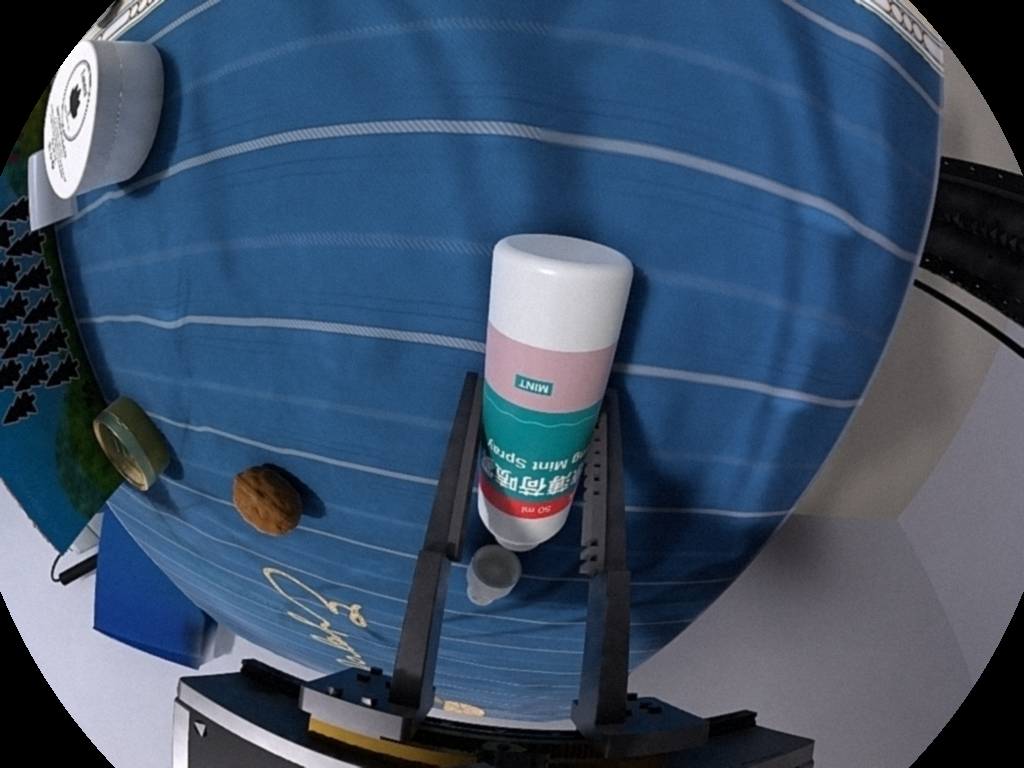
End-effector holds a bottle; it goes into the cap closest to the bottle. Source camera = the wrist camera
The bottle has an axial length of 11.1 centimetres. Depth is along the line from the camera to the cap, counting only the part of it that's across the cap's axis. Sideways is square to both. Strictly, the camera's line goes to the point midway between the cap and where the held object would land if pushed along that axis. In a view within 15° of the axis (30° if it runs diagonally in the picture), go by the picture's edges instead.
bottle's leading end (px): [518, 530]
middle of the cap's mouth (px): [497, 566]
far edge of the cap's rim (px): [506, 550]
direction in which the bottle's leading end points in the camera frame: [-0.09, 0.83, 0.55]
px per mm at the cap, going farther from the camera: 1.7
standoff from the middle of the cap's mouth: 35.2 mm
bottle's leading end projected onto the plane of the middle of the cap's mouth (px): [496, 568]
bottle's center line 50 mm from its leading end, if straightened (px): [565, 445]
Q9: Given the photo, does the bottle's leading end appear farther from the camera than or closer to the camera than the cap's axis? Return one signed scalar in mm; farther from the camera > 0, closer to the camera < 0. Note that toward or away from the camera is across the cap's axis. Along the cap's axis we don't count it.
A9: -1.6
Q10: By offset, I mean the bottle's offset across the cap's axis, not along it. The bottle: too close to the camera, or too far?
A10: Too close
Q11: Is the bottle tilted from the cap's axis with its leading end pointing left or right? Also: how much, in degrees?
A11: right, 11 degrees
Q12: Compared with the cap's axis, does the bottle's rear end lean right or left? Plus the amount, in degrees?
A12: left, 11 degrees
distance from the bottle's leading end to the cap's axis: 1.6 mm
